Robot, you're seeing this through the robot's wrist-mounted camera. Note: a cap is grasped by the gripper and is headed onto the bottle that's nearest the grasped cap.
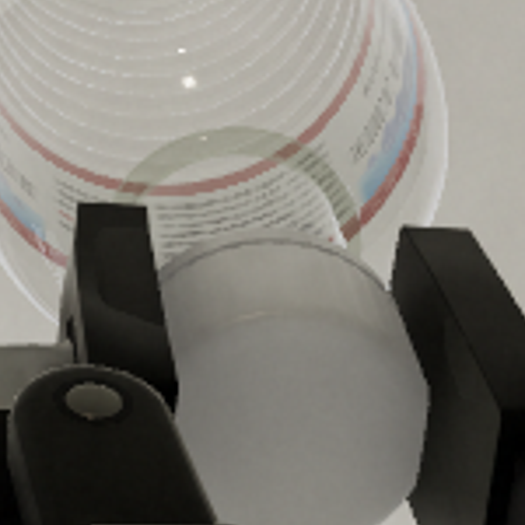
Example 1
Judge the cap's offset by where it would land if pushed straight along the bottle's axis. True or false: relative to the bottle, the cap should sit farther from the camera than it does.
True
